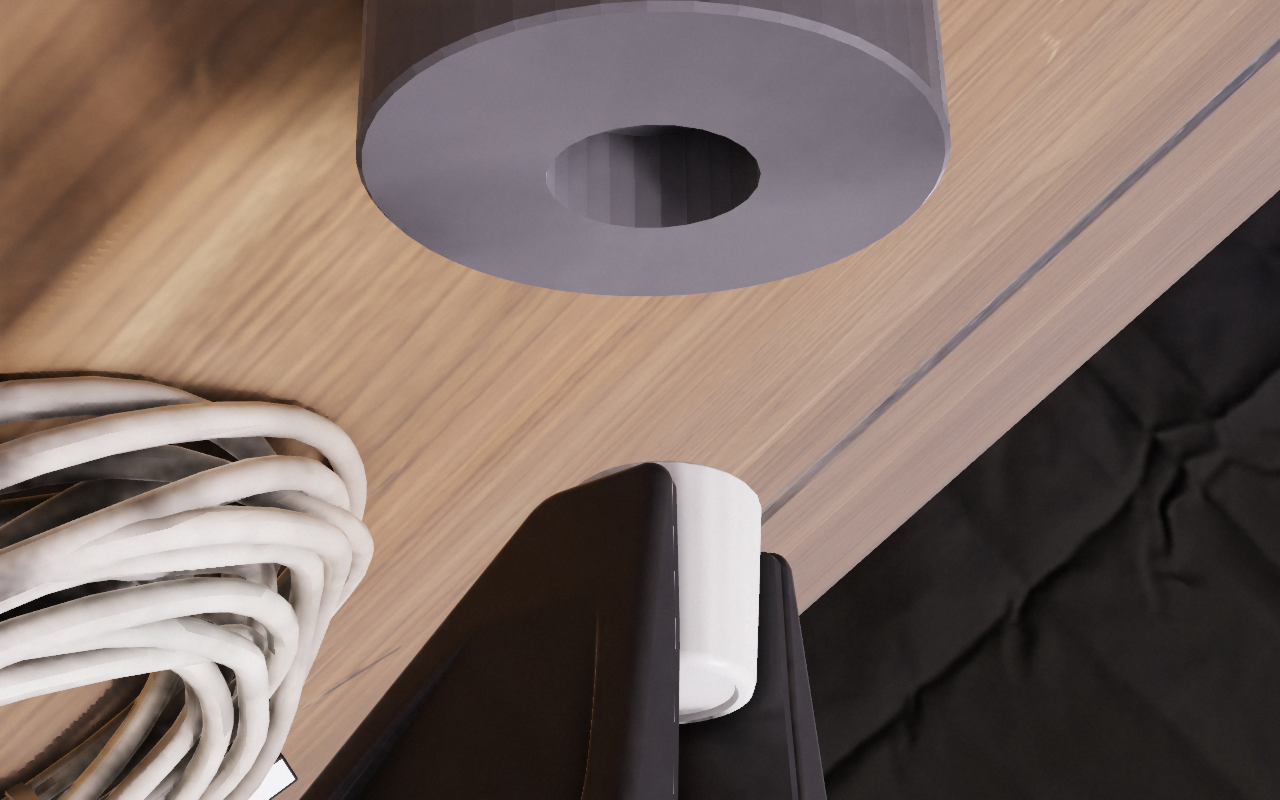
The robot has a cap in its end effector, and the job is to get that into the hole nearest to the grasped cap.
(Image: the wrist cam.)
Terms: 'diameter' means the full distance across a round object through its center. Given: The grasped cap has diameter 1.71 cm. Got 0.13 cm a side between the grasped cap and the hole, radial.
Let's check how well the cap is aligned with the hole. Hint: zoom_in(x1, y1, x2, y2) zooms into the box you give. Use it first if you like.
zoom_in(320, 0, 1050, 730)
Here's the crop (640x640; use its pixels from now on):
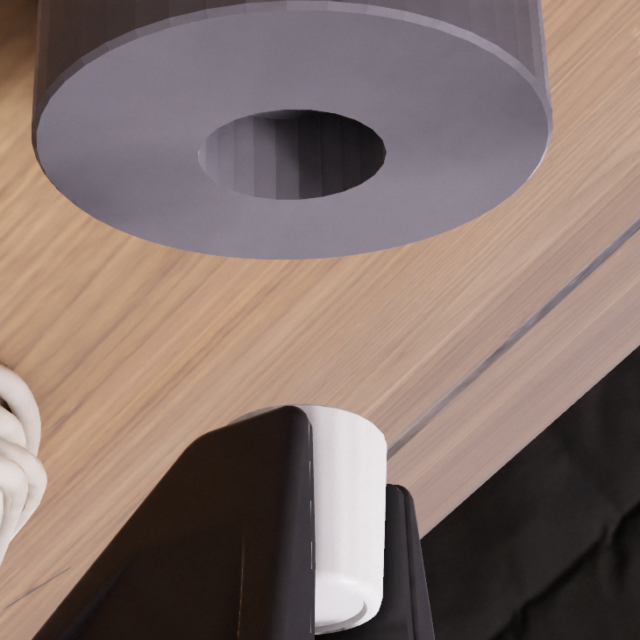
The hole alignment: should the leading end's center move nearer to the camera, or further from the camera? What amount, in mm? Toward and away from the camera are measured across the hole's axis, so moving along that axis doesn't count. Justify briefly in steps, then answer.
Leading end at (299, 445), hole at (292, 157)
Gap along the axis ≈ 31.0 mm
Pushed straight in, it lands at (293, 164)
Its miss has a component of 7.2 px further from the camera
Scale that way ≈ 4.49 px/mm
Offset = 7.2 / 4.49 = 1.6 mm
Final answer: 1.6 mm nearer
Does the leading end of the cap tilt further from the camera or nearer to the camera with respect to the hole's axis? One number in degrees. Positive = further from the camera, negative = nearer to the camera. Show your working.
If it were straight, the cap would be seen about 74° from end-on
It's seen about 62° from end-on
Its rear end leans 74 - 62 = 12° nearer to the camera, so its leading end points further from the camera
Final answer: 12
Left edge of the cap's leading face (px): (212, 446)
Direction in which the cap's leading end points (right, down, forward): [-0.01, -0.84, 0.54]
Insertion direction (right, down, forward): [-0.02, -0.94, 0.34]
